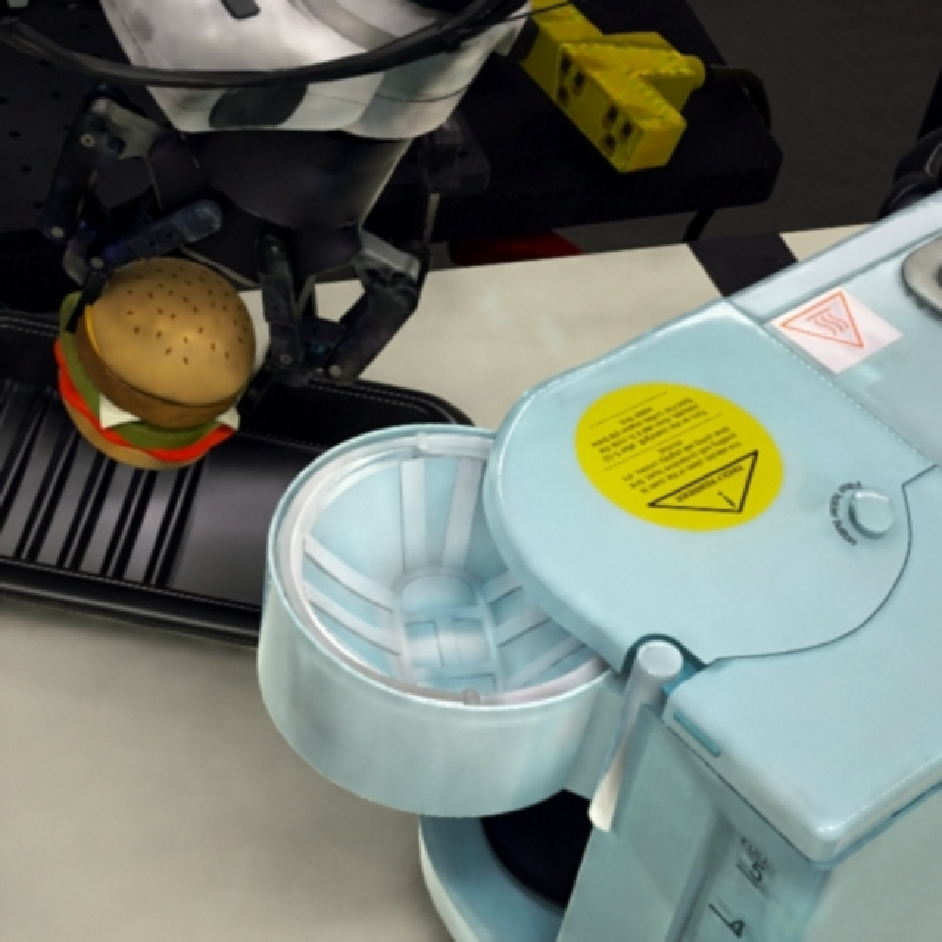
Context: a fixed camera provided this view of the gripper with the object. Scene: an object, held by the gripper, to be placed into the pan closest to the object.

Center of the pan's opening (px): (178, 469)
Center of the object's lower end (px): (137, 400)
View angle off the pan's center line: 45 degrees
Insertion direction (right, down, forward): [-0.14, 0.70, 0.70]
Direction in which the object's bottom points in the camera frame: [-0.42, 0.55, 0.72]
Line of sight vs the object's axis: 41 degrees
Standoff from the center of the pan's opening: 18 mm
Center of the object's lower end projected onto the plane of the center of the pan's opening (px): (135, 433)
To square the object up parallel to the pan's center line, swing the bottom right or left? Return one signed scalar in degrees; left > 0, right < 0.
-17
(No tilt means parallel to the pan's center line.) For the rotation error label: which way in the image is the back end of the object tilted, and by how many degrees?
Right, 17°
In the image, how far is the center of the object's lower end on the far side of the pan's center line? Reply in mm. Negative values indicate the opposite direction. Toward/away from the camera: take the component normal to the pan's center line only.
+19
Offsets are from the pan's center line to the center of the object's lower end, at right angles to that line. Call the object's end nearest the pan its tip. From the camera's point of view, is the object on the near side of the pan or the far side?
The far side.
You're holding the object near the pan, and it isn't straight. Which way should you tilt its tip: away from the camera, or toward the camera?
toward
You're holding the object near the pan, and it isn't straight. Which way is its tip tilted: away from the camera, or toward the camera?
away
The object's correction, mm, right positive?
18 mm
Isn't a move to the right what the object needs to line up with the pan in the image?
Yes
